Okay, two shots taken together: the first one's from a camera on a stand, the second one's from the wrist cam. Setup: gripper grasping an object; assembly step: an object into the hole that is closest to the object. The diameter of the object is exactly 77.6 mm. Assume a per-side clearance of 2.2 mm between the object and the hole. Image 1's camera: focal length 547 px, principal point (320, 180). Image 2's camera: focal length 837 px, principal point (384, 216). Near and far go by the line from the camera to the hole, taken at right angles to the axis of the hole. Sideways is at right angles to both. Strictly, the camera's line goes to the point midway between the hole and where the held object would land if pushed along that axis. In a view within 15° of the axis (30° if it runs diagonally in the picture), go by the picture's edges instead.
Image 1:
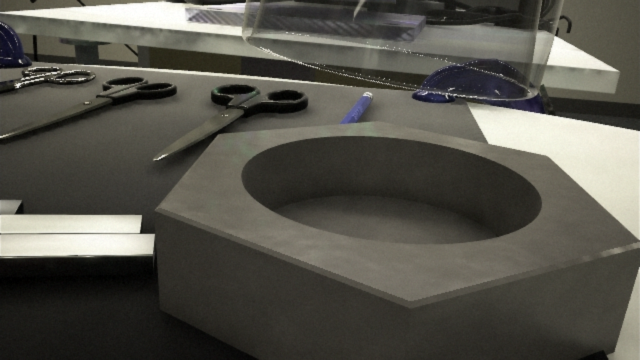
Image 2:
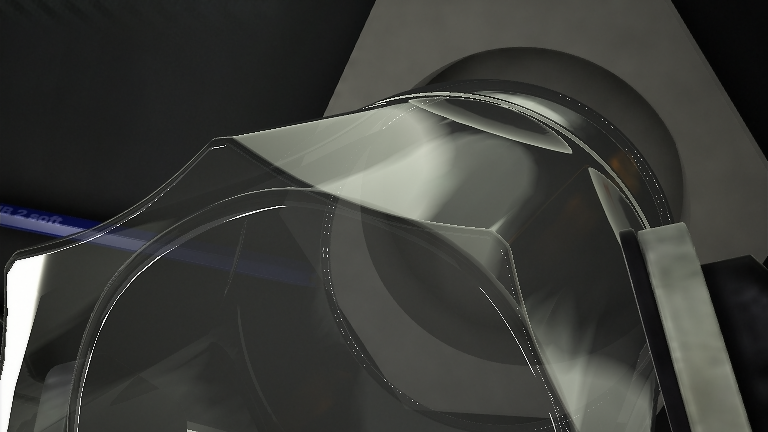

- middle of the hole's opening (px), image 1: (387, 176)
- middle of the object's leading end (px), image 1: (387, 62)
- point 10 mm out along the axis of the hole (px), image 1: (391, 142)
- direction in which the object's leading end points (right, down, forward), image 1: [-0.17, 0.93, 0.34]
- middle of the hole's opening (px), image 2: (517, 213)
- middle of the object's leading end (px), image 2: (489, 261)
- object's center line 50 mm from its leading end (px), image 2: (439, 314)
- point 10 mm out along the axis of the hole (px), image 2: (512, 223)
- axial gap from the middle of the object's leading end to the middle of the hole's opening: 31 mm
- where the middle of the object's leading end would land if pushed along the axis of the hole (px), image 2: (507, 225)
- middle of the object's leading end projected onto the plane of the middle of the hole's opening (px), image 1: (376, 173)
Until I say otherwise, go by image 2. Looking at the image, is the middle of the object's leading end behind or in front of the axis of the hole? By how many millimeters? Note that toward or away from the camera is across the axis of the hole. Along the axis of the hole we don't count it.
behind, 4 mm
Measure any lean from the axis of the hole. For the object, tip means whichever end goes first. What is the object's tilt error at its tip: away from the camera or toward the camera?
The tip is off by 6° away from the camera.
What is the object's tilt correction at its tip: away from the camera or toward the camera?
The tip needs 6° toward the camera.
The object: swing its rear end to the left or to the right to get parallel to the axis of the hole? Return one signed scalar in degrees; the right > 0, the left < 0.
4
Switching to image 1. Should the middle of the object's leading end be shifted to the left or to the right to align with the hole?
right
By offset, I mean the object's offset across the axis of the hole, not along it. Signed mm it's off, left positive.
3 mm
